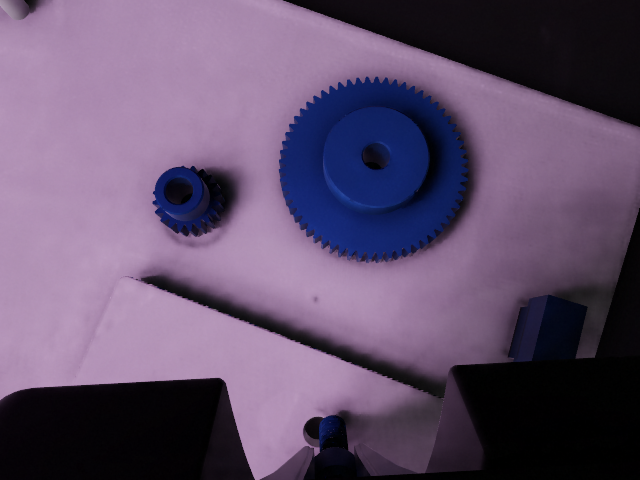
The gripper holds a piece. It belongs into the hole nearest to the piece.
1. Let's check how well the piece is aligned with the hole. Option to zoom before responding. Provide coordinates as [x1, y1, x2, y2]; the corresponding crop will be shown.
[280, 370, 390, 480]
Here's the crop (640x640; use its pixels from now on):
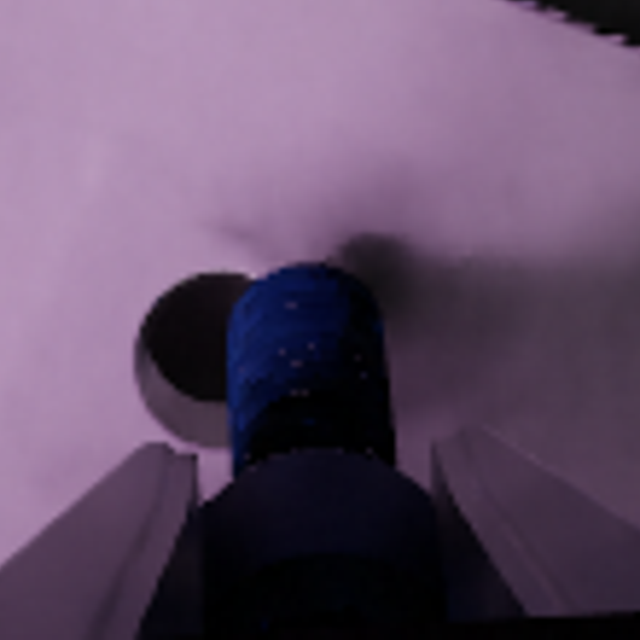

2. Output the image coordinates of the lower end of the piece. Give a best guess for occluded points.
(304, 327)

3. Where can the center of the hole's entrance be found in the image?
(221, 359)

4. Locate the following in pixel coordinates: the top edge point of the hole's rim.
(221, 271)

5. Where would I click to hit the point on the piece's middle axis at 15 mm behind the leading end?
(316, 502)

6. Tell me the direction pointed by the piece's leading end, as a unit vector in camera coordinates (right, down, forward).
[-0.01, -0.24, 0.97]

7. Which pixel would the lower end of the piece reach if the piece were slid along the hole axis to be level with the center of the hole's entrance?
(303, 315)

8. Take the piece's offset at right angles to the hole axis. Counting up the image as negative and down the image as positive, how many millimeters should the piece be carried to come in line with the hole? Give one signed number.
+2.2 mm

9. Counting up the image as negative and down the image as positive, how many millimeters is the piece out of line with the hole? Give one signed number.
-2.2 mm

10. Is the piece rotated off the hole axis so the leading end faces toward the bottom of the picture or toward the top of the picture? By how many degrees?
23° up

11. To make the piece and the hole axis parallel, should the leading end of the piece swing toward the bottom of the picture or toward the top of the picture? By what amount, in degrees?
23° down
